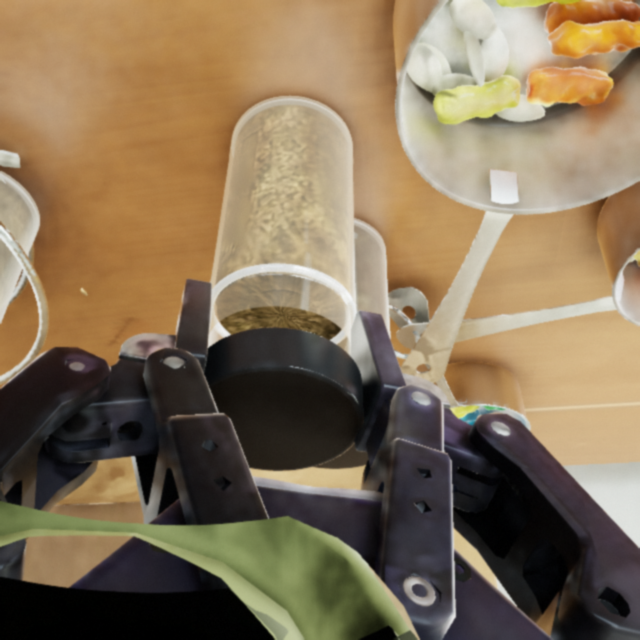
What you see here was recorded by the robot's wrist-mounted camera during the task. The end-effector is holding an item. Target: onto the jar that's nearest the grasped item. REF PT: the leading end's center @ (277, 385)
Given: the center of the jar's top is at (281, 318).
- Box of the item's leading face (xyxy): [192, 326, 362, 434]
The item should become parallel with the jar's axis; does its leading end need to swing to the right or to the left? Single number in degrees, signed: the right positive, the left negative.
1
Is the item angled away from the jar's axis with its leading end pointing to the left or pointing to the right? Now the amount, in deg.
1 degree left
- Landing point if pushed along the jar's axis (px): (281, 314)
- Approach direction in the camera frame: [0.02, -0.80, 0.59]
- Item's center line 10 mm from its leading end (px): (275, 416)
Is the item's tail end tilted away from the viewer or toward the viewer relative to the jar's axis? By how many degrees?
8 degrees toward
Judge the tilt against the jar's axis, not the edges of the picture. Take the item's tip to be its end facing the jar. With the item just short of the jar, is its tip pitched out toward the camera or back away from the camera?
Back away from the camera
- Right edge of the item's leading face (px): (361, 389)
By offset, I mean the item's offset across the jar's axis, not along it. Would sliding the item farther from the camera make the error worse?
No
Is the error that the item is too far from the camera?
No
